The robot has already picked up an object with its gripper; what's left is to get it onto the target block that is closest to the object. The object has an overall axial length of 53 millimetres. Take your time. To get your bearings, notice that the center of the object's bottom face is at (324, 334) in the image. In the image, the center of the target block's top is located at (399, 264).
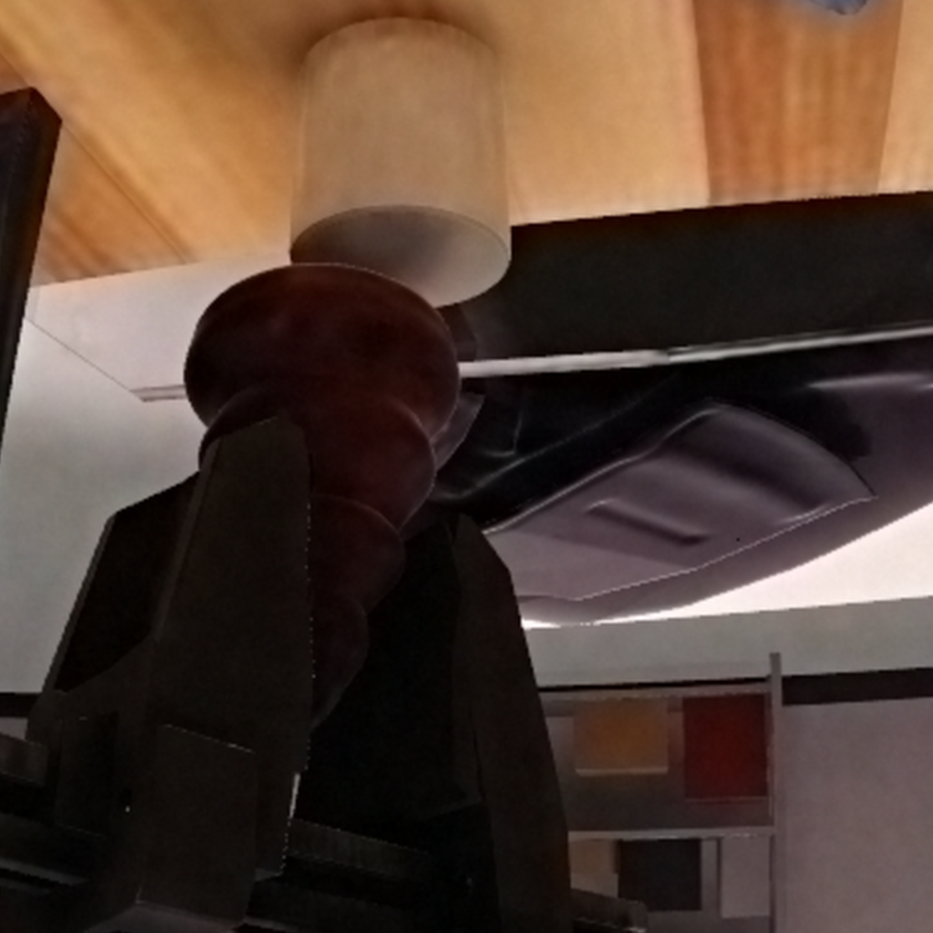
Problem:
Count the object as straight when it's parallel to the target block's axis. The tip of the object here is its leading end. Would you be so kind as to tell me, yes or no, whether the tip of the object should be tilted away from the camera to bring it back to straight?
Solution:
No
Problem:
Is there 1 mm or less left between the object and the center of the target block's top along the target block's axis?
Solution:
No
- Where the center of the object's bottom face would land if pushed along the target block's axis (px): (327, 260)
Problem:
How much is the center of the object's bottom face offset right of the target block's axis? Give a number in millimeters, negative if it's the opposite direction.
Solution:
-9
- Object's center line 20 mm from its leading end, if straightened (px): (319, 486)
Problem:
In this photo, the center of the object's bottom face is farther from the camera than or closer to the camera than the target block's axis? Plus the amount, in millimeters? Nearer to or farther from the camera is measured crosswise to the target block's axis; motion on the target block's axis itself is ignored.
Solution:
1 mm closer
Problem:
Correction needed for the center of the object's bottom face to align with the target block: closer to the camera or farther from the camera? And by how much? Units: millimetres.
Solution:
1 mm farther
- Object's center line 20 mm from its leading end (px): (316, 469)
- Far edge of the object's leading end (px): (325, 403)
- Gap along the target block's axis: 10 mm
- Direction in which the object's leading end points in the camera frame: [0.04, -0.86, 0.51]
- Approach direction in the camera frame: [0.03, -0.95, 0.30]
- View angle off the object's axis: 52 degrees
